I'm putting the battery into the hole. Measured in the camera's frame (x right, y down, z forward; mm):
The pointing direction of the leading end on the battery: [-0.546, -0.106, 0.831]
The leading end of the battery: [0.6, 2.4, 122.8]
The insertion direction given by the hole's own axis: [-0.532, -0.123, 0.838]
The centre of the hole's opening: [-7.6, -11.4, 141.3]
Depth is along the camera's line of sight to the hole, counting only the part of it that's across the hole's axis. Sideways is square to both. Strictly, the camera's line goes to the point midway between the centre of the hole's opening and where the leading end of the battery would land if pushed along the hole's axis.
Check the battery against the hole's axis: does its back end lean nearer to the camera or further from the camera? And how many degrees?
further, 1 degree

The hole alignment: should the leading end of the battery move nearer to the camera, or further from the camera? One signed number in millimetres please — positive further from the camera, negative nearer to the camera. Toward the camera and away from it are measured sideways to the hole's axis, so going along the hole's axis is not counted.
1.4

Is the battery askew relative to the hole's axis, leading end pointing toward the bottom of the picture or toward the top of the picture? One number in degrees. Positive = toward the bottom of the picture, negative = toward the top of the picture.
1

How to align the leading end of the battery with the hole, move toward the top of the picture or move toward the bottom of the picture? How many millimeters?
up, 11.5 mm
